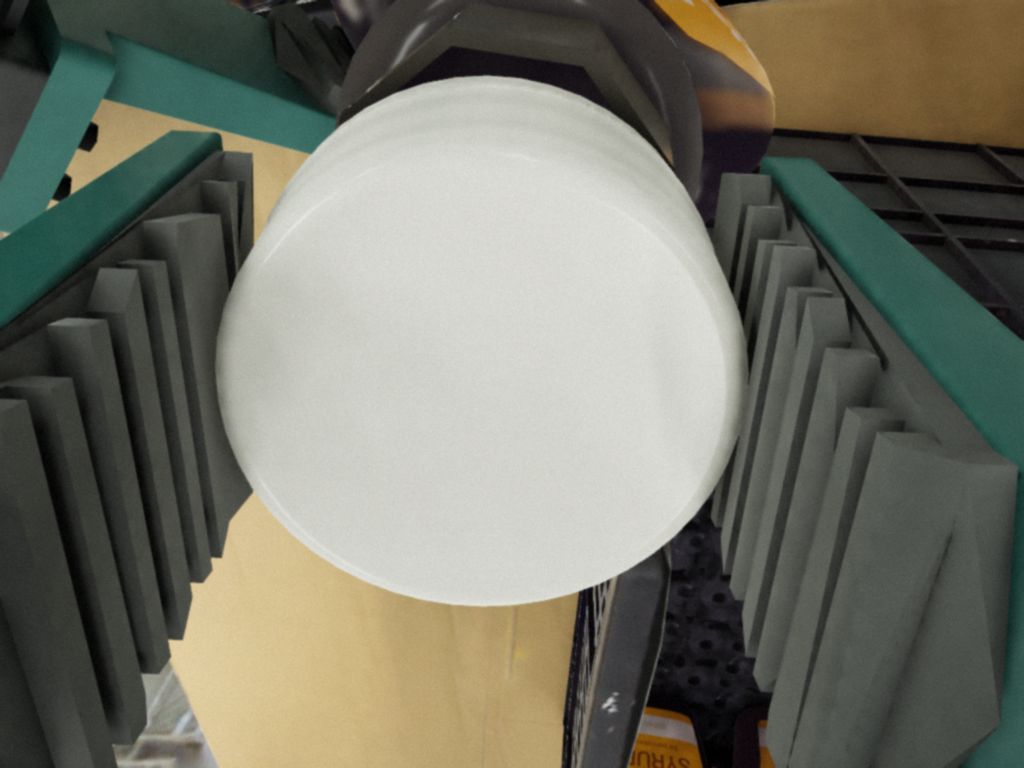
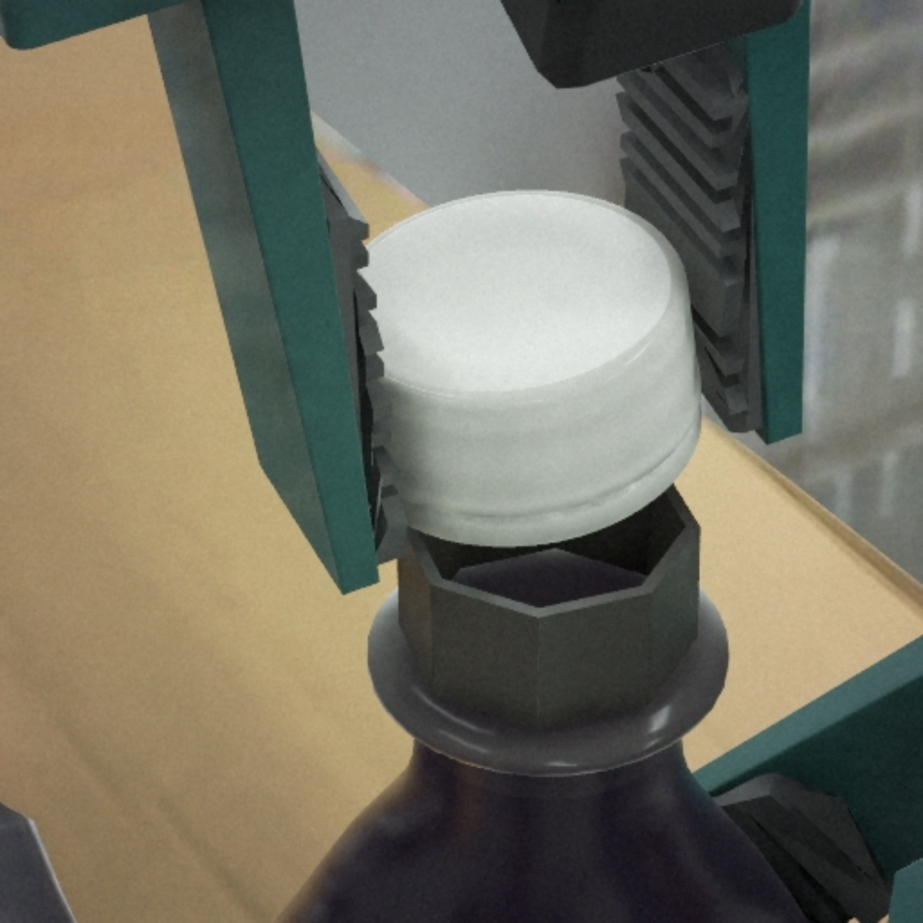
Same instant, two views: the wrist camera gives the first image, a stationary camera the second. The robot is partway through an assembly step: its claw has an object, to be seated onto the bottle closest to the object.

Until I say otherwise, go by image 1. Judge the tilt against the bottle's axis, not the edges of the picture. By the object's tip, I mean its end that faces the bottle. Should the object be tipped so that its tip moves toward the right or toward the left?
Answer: Its tip should move toward the right.

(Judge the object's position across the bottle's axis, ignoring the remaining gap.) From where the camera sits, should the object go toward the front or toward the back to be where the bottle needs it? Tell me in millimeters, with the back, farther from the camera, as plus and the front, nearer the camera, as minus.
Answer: -5.0 mm

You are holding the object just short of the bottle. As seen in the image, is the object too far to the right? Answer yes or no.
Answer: Yes

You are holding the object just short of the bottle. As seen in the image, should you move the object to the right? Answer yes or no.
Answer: No

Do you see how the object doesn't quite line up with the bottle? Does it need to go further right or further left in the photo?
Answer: It needs to go further left.
